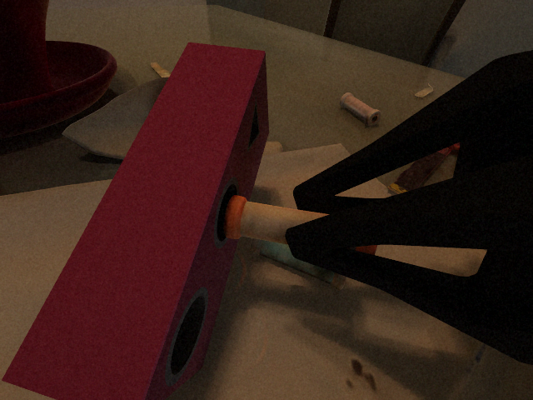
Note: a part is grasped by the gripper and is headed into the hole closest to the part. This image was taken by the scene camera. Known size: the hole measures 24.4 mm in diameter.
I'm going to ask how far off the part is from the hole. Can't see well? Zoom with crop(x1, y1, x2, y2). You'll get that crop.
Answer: crop(210, 140, 340, 270)
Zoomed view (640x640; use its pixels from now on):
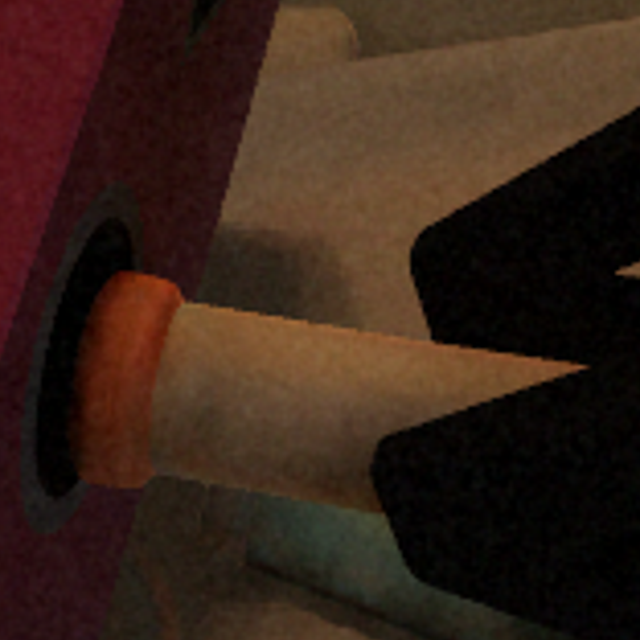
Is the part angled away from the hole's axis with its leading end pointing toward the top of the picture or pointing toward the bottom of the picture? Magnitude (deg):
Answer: Down, 2°
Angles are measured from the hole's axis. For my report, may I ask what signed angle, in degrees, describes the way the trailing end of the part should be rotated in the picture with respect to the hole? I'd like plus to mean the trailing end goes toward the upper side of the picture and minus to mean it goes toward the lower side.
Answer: -2°
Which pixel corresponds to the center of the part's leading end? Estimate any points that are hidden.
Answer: x=97, y=374
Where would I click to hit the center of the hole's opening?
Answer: x=89, y=357
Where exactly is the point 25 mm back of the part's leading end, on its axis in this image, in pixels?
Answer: x=382, y=421
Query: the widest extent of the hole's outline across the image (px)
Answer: 288 px
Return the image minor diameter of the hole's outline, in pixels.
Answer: 78 px
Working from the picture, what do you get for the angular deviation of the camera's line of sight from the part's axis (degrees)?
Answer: 74°
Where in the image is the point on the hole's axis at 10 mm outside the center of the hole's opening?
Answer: x=202, y=381
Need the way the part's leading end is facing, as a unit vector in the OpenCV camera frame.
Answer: [-0.98, -0.15, 0.13]
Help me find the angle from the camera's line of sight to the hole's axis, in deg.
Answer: 74°
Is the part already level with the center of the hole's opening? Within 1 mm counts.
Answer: Yes
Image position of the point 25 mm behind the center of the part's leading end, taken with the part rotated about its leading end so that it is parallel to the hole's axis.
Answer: x=380, y=434
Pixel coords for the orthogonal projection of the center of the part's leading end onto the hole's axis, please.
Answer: x=95, y=358
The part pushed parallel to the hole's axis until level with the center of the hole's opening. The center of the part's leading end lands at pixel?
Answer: x=91, y=373
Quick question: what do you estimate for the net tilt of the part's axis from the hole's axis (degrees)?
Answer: 3°
